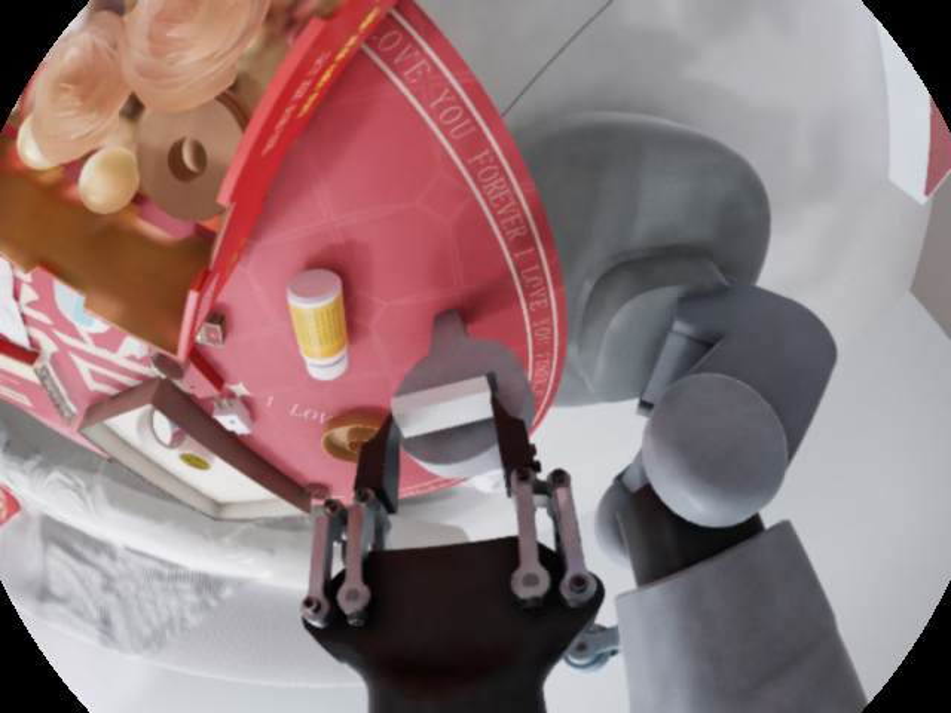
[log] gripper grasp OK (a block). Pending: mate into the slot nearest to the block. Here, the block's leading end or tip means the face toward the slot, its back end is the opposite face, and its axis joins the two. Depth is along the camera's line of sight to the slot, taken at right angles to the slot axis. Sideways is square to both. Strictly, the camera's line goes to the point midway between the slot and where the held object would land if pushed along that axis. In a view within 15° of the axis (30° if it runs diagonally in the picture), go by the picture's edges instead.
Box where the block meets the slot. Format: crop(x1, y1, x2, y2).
crop(390, 340, 550, 500)
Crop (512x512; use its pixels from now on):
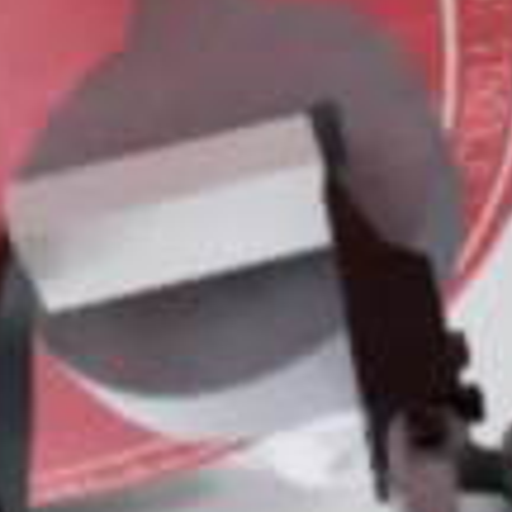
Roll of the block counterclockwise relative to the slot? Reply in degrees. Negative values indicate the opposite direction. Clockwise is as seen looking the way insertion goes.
5
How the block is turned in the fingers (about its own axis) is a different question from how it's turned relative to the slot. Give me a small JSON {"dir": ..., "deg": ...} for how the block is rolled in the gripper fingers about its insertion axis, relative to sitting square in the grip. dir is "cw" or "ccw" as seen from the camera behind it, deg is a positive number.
{"dir": "ccw", "deg": 6}
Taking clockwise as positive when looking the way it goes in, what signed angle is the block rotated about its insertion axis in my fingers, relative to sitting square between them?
-6°
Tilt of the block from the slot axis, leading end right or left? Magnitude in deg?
14 deg left
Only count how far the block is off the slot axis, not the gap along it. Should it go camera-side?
No.
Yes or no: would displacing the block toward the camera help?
No
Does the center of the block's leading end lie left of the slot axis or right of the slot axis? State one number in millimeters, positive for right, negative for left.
-11
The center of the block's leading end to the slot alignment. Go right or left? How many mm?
11 mm right
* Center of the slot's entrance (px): (205, 175)
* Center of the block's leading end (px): (185, 254)
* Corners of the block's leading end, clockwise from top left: (42, 262), (320, 194), (335, 243), (48, 313)
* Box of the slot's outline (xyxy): [75, 97, 349, 250]
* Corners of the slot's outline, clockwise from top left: (75, 186), (335, 97), (349, 162), (77, 250)
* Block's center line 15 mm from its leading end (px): (168, 201)
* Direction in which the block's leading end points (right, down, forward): [0.12, 0.69, 0.71]
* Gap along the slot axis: 7 mm
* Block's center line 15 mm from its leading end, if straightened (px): (147, 210)
